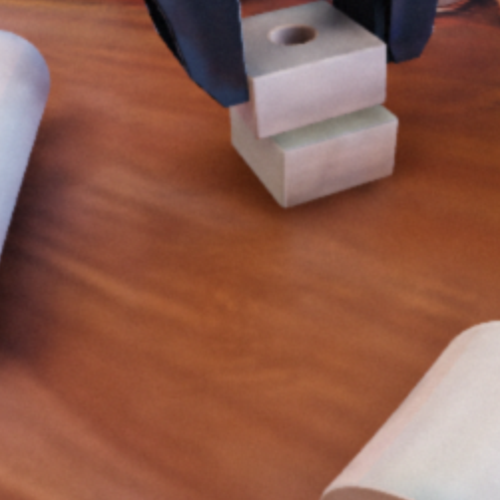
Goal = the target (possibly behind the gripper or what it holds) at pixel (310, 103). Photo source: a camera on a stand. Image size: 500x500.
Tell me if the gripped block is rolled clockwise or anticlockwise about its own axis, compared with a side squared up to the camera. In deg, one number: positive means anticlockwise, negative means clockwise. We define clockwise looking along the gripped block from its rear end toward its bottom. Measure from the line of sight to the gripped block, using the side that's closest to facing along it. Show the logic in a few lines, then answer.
Across its bottom, its midline runs from (232, 108) to (354, 75)
Square to the camera, that would run from (228, 95) to (363, 87)
So it's rolled about 23° anticlockwise
Answer: 23

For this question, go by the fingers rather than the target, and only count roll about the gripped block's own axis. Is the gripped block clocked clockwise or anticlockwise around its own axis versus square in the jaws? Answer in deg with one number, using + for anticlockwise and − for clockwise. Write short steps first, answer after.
Across its bottom, its midline runs from (232, 108) to (354, 75)
Square in the fingers, that would run from (232, 109) to (354, 74)
So it's rolled about 1° clockwise
Answer: -1

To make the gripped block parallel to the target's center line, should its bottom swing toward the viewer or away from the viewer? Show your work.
If it were straight, the gripped block would be seen about 62° from end-on
It's seen about 60° from end-on
Its rear end leans 62 - 60 = 2° toward the viewer, so its bottom points away from the viewer
Answer: Toward

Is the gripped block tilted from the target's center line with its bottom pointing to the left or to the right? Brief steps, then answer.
Bottom at (295, 91)
10 mm back along its center line: (293, 52)
If it were straight, that would be at (295, 51)
The difference has a component of 2.0 px to the left
At about 4.47 px/mm, that's 2.0 / 4.47 = 0.4 mm
Its rear end leans asin(0.4 / 10) = 2° that way, so its bottom points to the right
Answer: Right

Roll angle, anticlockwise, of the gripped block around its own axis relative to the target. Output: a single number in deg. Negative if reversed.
-3

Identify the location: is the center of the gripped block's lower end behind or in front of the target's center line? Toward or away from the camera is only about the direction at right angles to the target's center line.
Behind

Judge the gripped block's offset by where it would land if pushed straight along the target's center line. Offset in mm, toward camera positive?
-1.7 mm

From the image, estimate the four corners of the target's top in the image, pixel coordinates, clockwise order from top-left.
(226, 90), (333, 64), (401, 118), (281, 151)

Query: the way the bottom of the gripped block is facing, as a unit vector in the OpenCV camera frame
[0.14, 0.83, 0.54]

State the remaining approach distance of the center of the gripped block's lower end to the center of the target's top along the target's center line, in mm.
2.2 mm

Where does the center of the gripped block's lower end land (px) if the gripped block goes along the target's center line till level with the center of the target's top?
(295, 99)
